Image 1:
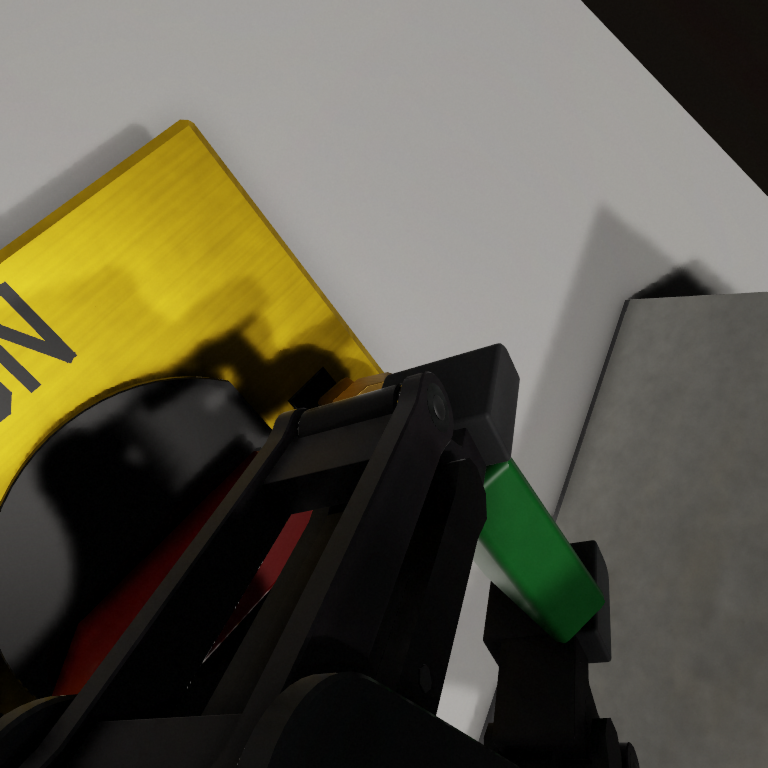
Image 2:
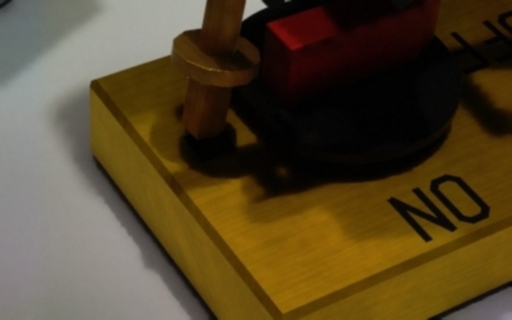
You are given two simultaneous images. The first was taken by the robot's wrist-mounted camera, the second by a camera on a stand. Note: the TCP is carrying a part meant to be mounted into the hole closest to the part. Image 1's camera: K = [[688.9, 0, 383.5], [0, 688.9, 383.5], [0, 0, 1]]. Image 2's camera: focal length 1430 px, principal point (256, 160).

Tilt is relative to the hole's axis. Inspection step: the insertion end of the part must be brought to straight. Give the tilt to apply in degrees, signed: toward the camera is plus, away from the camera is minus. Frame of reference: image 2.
-11.2°
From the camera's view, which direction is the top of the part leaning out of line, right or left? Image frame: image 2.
Right
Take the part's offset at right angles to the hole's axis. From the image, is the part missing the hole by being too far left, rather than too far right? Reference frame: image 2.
Yes
